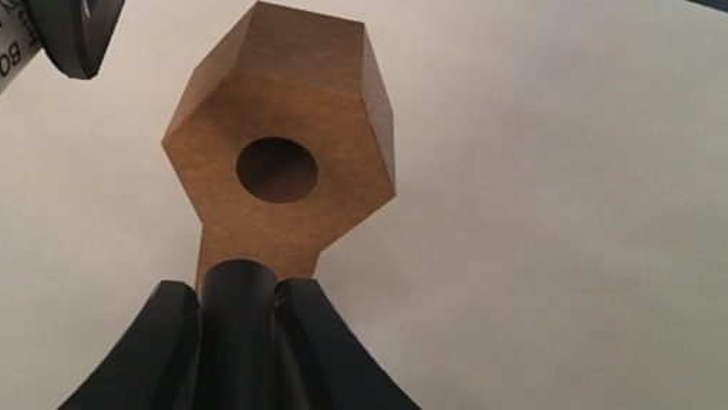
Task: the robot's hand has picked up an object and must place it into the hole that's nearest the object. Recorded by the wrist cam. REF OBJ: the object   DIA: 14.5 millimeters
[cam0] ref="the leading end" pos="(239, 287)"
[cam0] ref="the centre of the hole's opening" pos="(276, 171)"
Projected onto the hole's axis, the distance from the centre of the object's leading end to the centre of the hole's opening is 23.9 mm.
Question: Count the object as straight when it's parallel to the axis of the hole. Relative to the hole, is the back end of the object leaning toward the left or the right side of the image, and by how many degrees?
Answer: Toward the right side, 9 degrees
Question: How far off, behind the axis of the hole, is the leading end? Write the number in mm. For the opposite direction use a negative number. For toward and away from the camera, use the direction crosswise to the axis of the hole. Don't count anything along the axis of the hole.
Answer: 8.8
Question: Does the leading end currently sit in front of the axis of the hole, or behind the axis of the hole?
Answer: Behind
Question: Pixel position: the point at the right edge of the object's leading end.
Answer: (279, 291)
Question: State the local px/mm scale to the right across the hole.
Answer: 5.0
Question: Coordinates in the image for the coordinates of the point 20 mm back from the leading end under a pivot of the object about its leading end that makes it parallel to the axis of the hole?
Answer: (218, 382)
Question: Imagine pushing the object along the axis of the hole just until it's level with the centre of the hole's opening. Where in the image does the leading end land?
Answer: (258, 201)
